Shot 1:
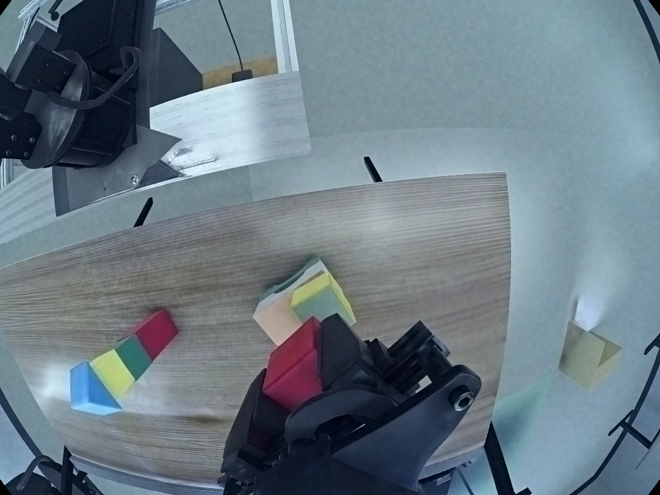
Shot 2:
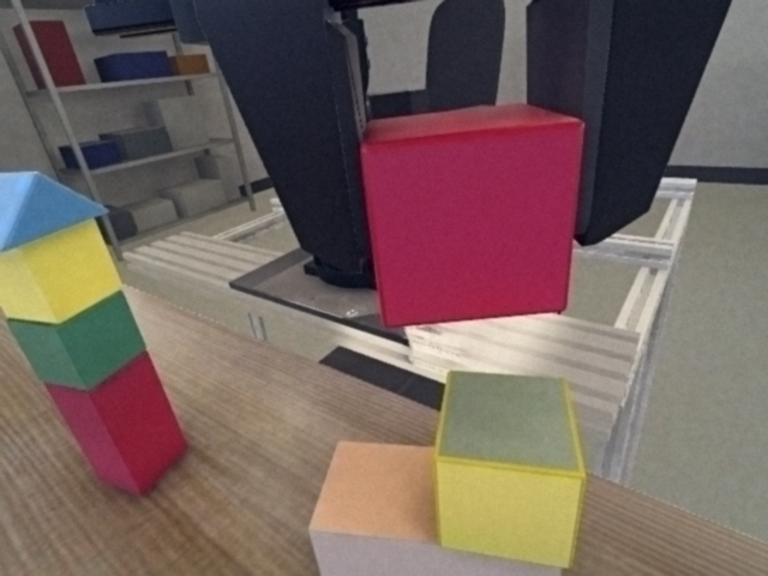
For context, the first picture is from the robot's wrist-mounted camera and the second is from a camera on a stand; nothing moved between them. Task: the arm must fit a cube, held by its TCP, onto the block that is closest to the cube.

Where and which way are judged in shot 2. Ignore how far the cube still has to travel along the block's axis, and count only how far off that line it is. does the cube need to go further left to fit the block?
no

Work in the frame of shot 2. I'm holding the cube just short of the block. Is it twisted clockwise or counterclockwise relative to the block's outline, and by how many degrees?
Counterclockwise, 14 degrees.
